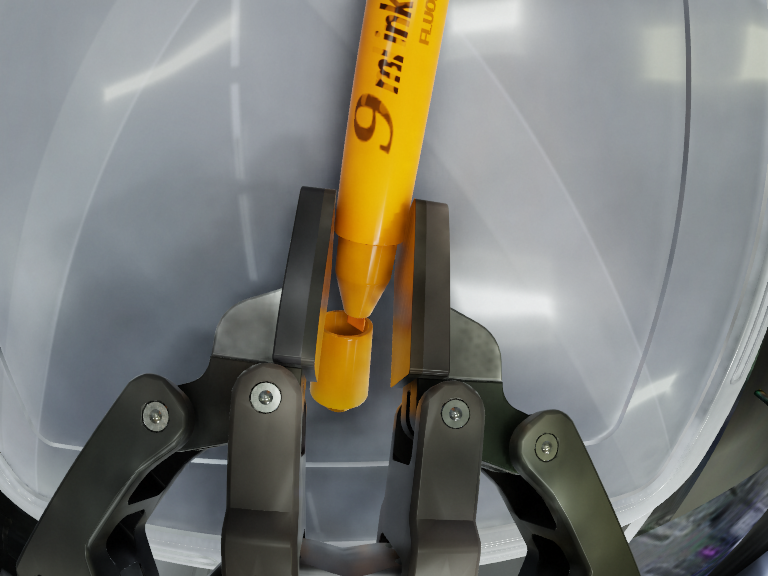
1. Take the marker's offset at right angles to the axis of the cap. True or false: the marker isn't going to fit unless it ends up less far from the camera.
False
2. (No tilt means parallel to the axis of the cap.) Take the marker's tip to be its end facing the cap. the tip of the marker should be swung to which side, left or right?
right
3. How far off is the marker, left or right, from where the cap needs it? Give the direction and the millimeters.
3.5 mm right
